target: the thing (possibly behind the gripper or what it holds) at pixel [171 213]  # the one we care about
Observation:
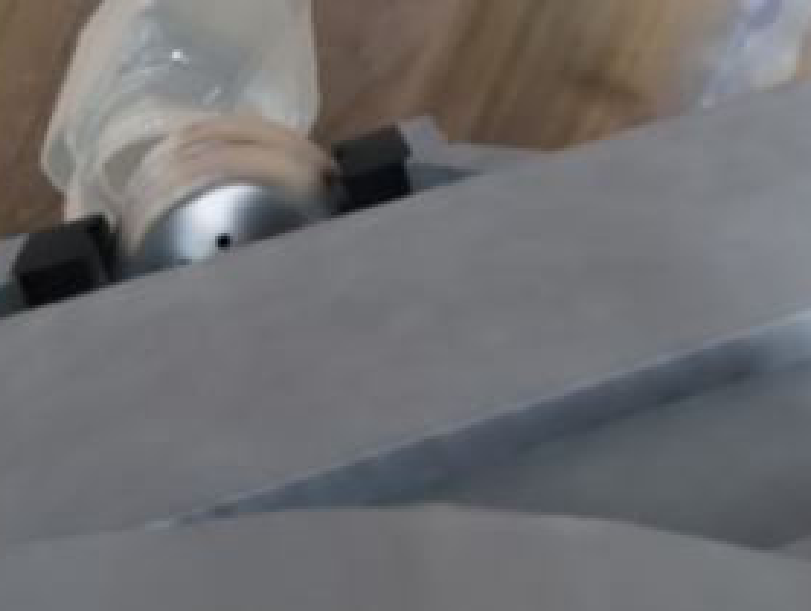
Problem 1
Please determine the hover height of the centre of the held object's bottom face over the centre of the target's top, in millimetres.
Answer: 5.0
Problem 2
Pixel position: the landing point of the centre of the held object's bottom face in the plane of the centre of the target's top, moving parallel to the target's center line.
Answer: x=235, y=209
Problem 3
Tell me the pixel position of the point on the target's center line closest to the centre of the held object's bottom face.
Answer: x=168, y=230
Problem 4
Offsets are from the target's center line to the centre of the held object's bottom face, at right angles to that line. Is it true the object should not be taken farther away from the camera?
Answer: No
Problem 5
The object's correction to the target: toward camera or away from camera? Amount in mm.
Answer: Away from camera, 1.0 mm.
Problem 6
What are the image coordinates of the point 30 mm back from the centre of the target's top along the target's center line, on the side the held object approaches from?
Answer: x=155, y=337
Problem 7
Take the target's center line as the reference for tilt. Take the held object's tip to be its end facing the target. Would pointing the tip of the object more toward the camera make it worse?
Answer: No
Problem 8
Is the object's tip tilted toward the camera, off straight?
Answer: No.
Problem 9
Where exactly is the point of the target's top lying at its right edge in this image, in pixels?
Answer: x=275, y=216
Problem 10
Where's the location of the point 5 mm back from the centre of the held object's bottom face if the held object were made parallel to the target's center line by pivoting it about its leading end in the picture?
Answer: x=235, y=244
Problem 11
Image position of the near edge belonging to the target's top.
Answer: x=177, y=117
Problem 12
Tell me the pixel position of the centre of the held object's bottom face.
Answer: x=235, y=226
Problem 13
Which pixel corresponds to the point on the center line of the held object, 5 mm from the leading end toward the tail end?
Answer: x=235, y=240
